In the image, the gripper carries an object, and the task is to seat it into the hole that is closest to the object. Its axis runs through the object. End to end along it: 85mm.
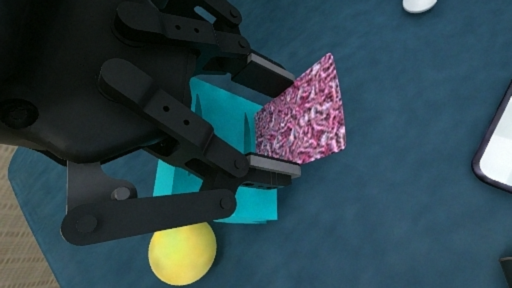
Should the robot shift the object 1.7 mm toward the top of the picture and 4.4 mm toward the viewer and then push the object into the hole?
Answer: Not yet. Swing the object's rear end 4° toward the bottom of the picture and 7° away from the viewer, pivoting on its leading end. Then make that move, and push it straight in.

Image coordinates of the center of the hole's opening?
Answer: (247, 147)

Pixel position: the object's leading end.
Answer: (254, 146)

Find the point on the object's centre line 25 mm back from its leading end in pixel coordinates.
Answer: (272, 136)

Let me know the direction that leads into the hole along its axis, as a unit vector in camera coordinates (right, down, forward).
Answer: [-0.63, 0.28, 0.73]

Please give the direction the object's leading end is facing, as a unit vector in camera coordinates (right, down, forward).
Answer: [-0.50, 0.31, 0.81]

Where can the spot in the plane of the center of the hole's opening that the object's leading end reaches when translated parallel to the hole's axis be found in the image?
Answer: (252, 147)

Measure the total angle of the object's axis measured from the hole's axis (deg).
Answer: 9
